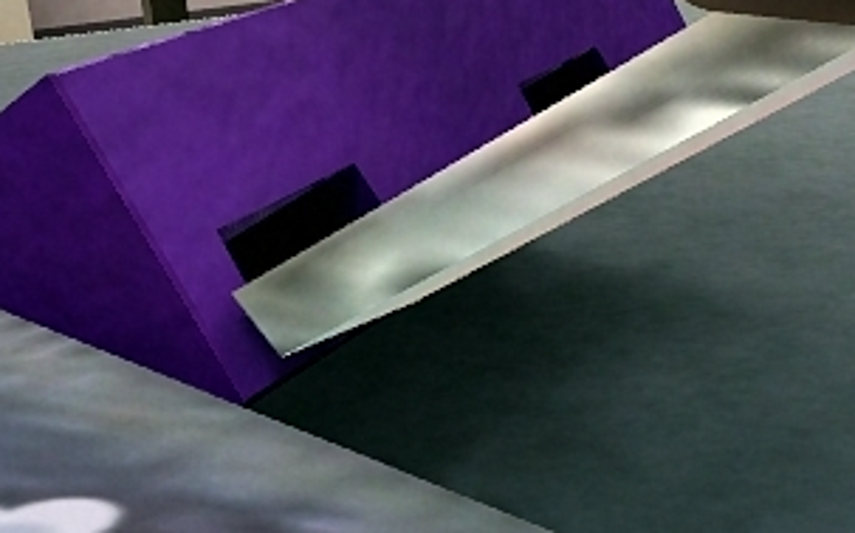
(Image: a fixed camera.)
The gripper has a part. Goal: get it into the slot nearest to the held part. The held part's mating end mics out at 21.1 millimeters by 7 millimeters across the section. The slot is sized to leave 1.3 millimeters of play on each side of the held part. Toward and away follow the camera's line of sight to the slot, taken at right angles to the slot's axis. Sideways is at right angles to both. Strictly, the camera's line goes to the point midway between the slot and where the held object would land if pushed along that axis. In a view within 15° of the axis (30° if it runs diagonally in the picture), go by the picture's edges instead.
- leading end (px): [316, 304]
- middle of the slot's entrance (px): [315, 236]
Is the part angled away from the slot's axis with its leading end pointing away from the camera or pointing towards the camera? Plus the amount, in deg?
0.6 degrees towards
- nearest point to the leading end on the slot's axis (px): [327, 229]
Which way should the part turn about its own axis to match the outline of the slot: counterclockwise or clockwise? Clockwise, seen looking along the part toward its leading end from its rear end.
counterclockwise
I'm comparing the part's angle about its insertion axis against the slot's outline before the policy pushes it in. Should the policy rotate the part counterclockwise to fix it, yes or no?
Yes.
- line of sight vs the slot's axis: 49.0 degrees
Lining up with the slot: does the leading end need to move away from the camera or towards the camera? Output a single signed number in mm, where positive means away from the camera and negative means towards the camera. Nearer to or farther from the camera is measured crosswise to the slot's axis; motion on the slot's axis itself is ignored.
6.7
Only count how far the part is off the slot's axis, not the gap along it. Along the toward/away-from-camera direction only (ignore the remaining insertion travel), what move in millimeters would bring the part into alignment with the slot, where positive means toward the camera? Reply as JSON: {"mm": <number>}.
{"mm": -6.7}
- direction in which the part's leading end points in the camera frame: [-0.74, 0.34, 0.58]
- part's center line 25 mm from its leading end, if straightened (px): [509, 200]
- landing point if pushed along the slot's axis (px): [305, 310]
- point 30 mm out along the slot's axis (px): [542, 104]
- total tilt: 0.8 degrees
